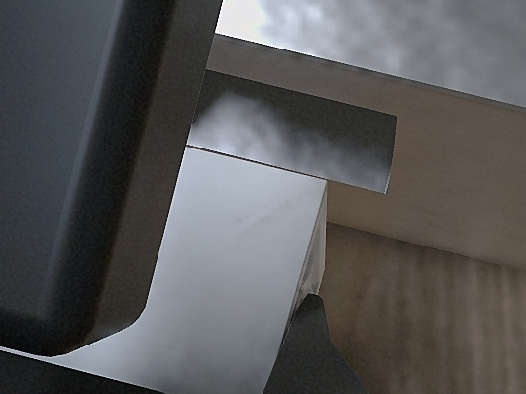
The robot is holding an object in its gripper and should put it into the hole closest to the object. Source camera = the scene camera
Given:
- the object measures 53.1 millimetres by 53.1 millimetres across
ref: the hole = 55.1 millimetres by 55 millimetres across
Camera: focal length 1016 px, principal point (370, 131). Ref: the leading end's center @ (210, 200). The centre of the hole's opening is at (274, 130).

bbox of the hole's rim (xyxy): [134, 51, 398, 194]
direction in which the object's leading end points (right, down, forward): [0.23, -0.87, 0.44]
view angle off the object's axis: 70°
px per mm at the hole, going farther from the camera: 1.4
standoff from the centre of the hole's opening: 19 mm
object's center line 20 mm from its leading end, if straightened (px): (182, 287)
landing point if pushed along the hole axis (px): (235, 120)

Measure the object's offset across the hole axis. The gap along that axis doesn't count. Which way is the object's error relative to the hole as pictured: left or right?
Left

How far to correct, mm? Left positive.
-9 mm

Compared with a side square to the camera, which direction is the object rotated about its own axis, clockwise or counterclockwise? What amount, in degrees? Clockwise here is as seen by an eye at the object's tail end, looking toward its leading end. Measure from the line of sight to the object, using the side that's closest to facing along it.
12° counterclockwise

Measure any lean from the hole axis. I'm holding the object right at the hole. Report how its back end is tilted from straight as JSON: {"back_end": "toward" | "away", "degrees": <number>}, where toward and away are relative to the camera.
{"back_end": "toward", "degrees": 7}

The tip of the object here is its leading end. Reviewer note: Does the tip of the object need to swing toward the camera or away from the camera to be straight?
The tip needs to swing 7° toward the camera.
